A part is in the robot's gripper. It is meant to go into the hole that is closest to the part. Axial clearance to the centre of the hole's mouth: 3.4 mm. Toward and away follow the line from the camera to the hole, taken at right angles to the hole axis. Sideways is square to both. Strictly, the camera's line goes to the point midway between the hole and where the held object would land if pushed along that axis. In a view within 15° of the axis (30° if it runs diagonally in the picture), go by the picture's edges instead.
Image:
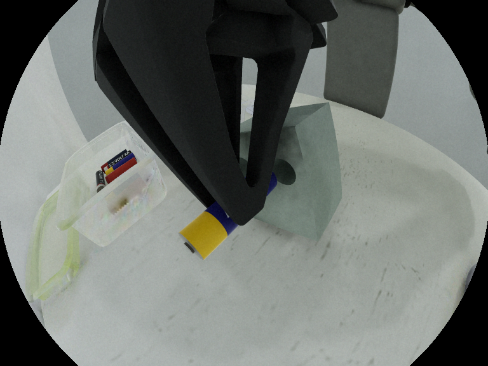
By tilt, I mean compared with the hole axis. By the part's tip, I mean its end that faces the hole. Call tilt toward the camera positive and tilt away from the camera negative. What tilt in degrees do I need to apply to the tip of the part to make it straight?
+6°
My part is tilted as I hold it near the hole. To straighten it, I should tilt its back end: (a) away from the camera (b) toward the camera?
a
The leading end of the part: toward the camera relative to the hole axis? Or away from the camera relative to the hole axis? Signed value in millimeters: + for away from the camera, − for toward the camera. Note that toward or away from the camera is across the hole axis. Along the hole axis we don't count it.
8
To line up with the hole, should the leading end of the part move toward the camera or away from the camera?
toward
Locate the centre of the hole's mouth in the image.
[282, 172]
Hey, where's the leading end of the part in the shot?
[265, 177]
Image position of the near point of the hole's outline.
[290, 164]
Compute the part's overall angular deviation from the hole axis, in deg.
6
